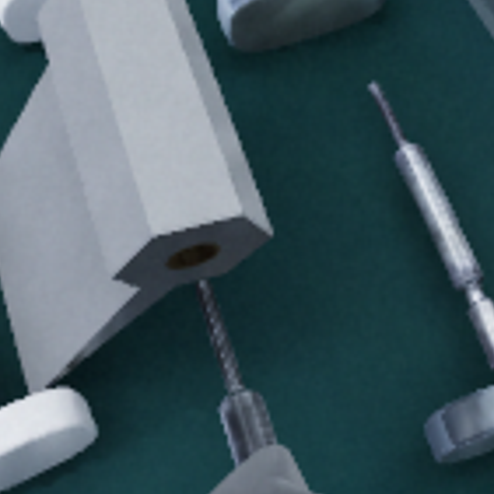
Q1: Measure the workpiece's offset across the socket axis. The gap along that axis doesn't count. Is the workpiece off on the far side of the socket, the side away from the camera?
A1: Yes

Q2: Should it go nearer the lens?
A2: Yes

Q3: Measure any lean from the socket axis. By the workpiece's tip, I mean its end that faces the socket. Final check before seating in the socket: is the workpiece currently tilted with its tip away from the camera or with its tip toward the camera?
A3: It is tilted with its tip 12° away from the camera.

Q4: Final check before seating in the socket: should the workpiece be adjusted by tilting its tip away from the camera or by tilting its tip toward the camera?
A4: It should be adjusted by tilting its tip 12° toward the camera.

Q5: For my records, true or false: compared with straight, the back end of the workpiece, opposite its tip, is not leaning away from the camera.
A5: True
